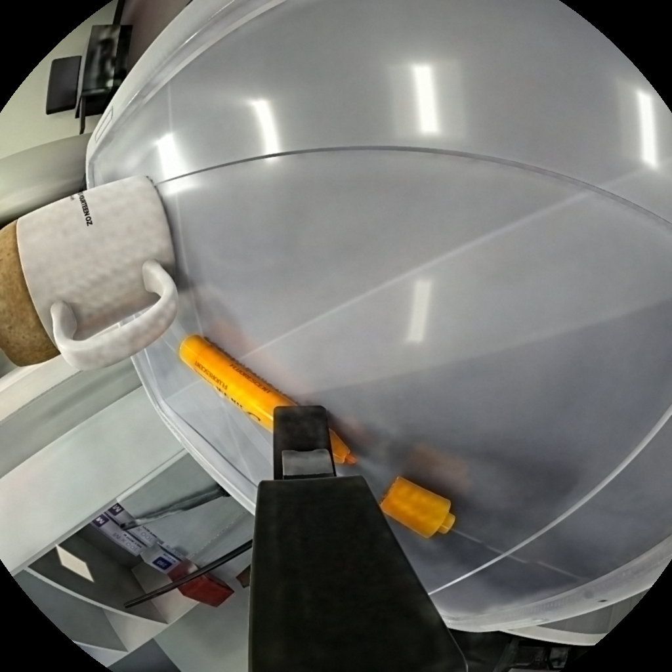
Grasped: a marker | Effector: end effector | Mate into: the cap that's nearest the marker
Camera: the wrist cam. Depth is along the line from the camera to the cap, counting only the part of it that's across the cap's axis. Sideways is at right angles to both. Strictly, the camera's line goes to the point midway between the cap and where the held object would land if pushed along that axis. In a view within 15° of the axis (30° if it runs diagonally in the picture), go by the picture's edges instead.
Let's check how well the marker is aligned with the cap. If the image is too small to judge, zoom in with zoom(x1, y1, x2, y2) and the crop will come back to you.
zoom(330, 420, 460, 550)
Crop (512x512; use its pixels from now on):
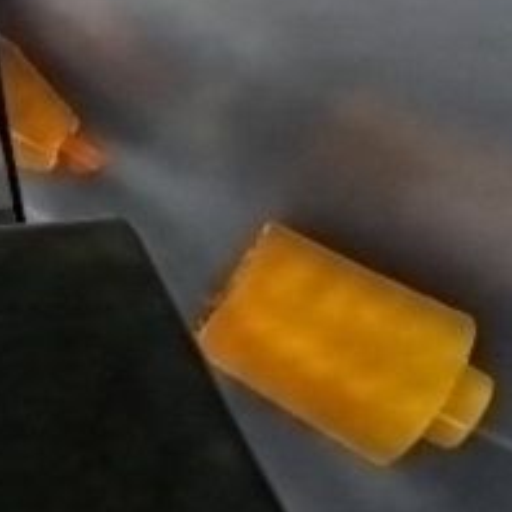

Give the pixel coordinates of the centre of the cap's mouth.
[229, 284]

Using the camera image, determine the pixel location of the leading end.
[102, 167]

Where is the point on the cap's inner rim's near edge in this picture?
[232, 286]

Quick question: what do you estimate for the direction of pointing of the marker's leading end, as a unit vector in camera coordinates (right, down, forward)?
[0.83, 0.40, -0.39]

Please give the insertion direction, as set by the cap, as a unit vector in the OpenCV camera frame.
[0.82, 0.43, -0.39]

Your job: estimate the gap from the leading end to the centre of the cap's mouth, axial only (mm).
18.4 mm

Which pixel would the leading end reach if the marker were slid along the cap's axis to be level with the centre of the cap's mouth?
[248, 255]
